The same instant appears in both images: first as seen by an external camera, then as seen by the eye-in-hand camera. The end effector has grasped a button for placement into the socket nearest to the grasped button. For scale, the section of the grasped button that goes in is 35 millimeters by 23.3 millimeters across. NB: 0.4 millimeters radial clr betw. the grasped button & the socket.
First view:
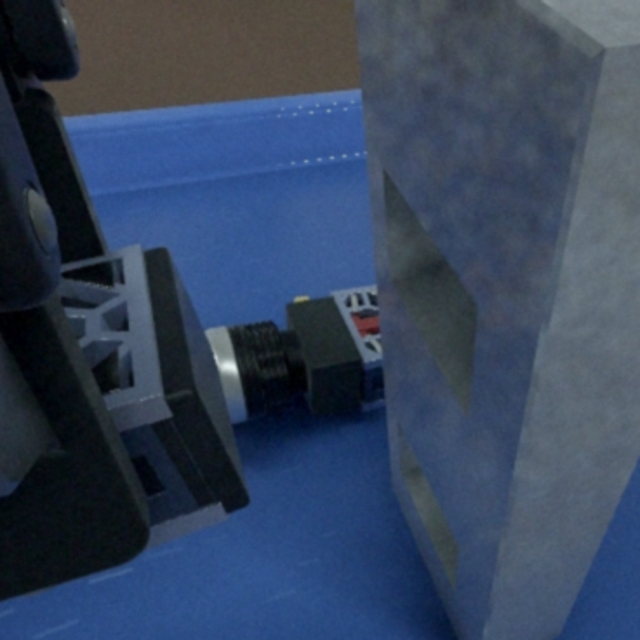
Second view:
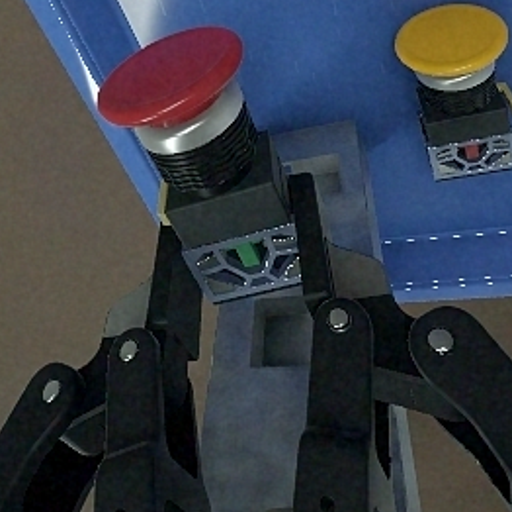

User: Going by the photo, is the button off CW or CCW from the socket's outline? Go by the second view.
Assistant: It's off 8° CCW.

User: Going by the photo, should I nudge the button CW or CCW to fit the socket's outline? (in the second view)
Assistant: Nudge it 8° CW.

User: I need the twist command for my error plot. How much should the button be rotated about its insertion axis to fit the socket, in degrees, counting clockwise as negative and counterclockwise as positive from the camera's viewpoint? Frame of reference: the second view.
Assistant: -8°

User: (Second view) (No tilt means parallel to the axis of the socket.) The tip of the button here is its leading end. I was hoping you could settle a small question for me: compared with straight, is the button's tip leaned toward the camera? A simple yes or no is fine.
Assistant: Yes

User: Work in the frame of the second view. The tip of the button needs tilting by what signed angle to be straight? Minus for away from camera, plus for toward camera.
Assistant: -3°

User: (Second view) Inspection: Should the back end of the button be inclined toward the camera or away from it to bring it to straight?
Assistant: The back end should be inclined 3° toward the camera.

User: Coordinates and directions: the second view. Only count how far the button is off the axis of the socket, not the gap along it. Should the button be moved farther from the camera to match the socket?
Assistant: No
